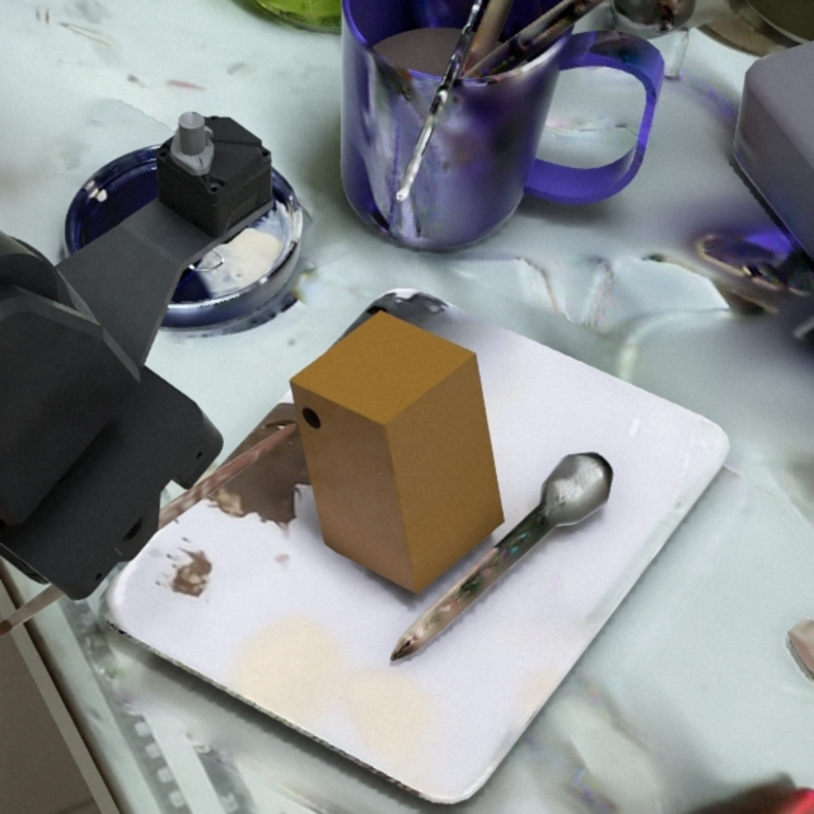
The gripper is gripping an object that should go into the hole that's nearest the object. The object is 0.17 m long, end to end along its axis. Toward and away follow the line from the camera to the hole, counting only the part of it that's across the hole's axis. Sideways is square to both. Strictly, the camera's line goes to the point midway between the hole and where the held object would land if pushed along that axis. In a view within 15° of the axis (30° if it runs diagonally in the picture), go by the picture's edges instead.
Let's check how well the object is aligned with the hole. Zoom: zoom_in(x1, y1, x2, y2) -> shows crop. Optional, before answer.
zoom_in(230, 380, 360, 510)
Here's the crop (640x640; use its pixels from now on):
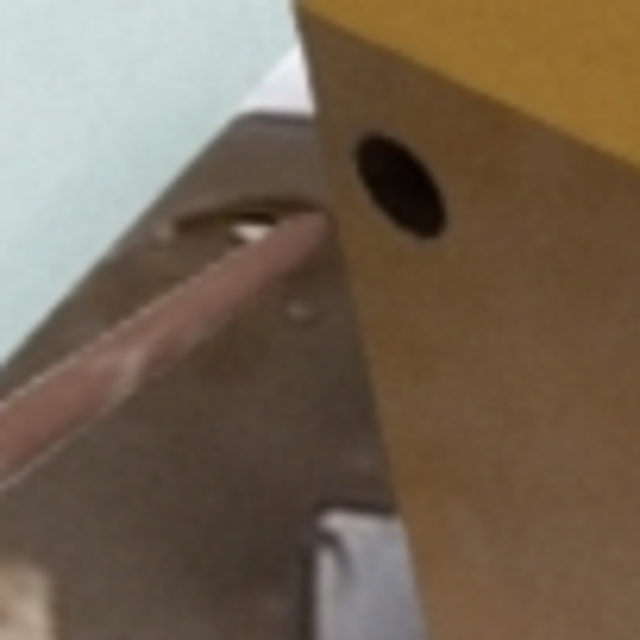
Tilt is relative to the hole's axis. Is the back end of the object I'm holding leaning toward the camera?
Yes.
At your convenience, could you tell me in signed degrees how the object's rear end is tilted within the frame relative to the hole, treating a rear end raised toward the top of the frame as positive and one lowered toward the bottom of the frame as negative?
+2°
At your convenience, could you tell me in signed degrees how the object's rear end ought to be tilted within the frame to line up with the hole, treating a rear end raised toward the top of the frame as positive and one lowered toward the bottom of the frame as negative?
-2°
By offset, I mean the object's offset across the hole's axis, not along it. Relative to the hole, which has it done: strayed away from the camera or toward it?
away
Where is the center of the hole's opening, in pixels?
(400, 186)
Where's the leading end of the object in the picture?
(322, 222)
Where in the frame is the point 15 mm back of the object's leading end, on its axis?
(165, 330)
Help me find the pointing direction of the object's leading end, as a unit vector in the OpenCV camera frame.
[0.67, -0.48, 0.57]
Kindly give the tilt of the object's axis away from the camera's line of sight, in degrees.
57
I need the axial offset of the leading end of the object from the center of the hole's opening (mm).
4
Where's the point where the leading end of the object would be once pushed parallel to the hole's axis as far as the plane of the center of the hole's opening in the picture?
(360, 193)
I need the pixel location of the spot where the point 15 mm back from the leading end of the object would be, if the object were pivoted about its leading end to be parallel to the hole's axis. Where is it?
(165, 342)
